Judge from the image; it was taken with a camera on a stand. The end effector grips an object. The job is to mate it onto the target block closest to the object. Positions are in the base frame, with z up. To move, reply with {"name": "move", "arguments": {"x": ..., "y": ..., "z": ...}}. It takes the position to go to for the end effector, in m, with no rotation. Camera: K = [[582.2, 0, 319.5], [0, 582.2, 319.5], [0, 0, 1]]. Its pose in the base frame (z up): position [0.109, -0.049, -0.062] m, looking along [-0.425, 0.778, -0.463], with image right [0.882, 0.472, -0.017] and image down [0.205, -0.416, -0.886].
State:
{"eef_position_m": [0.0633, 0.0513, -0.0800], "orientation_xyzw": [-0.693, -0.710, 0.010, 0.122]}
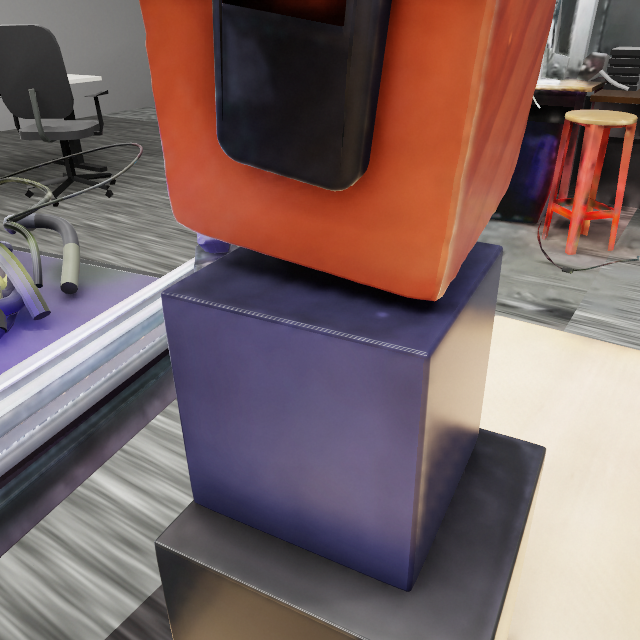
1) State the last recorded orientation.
[-0.693, -0.710, 0.010, 0.122]
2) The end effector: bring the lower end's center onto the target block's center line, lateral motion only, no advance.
{"name": "move", "arguments": {"x": 0.0657, "y": 0.0422, "z": -0.0800}}
